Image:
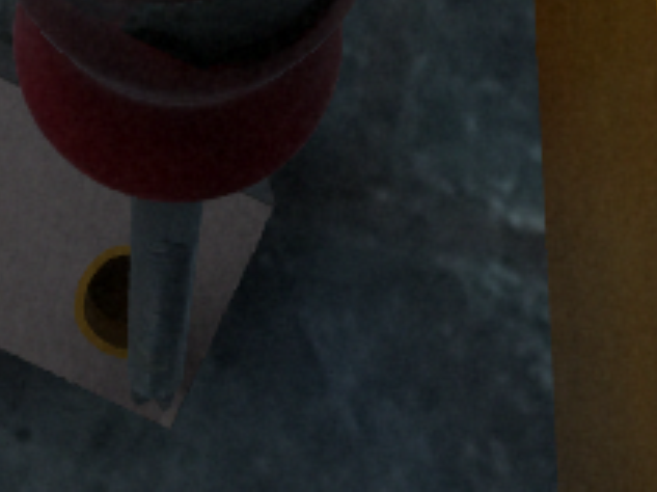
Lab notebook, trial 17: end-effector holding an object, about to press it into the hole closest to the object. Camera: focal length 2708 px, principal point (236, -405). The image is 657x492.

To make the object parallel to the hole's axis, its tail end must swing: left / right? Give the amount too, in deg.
1 degree left
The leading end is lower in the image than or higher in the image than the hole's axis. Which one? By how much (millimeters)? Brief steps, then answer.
Leading end at (154, 395), hole at (130, 302)
Gap along the axis ≈ 1.7 mm
Pushed straight in, it lands at (154, 391)
Its miss has a component of 89.1 px down in the image
Scale that way ≈ 9.23 px/mm
Offset = 89.1 / 9.23 = 9.7 mm
Answer: 9.7 mm lower
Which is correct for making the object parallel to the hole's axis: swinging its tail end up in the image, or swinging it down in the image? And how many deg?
23 degrees down
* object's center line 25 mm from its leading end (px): (157, 349)
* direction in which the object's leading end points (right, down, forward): [-0.04, 0.45, 0.89]
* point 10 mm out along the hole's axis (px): (129, 321)
